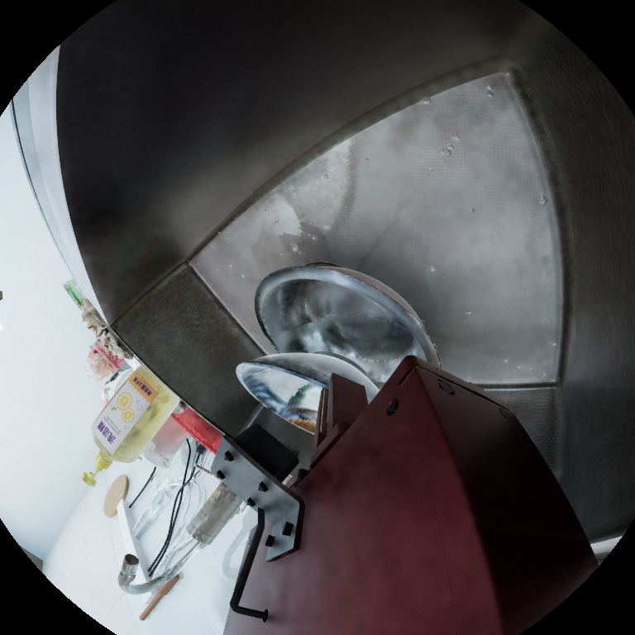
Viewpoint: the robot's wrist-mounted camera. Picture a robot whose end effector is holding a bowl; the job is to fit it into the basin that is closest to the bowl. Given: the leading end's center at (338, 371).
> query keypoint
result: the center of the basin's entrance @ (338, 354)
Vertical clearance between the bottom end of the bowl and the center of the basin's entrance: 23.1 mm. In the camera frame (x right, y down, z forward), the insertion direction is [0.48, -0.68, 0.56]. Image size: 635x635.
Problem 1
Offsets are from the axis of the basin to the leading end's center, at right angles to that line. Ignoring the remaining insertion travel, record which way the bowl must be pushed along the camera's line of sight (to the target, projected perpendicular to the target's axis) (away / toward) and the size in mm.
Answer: Away, 10.7 mm

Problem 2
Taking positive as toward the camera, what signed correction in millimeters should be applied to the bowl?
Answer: -10.7 mm

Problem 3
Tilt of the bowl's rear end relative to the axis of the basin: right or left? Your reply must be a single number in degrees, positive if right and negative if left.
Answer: +4.6

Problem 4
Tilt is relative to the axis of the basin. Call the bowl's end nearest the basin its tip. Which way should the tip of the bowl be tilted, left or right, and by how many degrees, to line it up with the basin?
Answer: Right, 4.6 degrees

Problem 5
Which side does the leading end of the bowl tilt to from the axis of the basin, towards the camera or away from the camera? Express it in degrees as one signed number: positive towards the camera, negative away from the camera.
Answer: +0.6

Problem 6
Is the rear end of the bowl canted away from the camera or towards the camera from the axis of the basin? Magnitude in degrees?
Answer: Away, 0.6°
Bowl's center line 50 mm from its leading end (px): (317, 415)
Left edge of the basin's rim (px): (262, 309)
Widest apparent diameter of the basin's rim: 183 px
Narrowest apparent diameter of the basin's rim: 98 px
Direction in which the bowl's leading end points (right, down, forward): [0.41, -0.72, 0.56]
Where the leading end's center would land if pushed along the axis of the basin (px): (348, 354)
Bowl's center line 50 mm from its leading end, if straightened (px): (313, 412)
